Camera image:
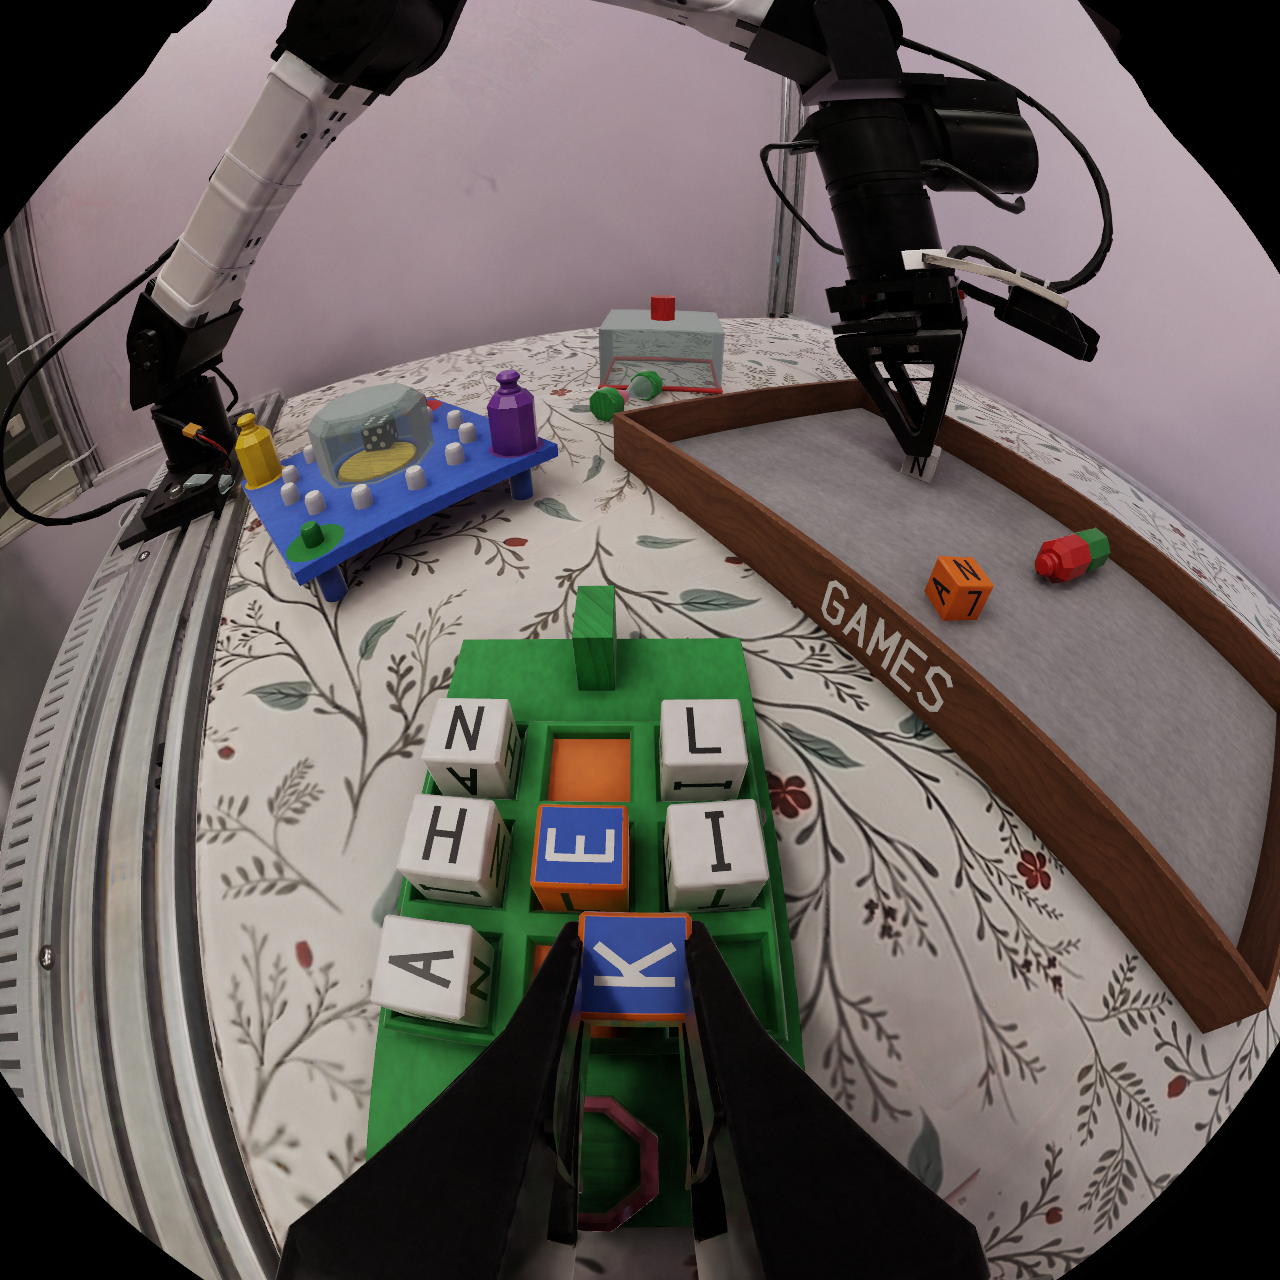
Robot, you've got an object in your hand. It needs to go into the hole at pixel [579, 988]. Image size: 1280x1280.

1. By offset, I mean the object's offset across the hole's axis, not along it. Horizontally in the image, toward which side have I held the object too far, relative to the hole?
The right.
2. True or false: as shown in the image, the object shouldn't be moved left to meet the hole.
False
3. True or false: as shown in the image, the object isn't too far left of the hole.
True
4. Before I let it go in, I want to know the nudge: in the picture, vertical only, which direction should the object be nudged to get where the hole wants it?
Down
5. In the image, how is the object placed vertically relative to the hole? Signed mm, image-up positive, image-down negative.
+1.3 mm
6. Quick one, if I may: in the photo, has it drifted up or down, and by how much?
Up, 1.3 mm
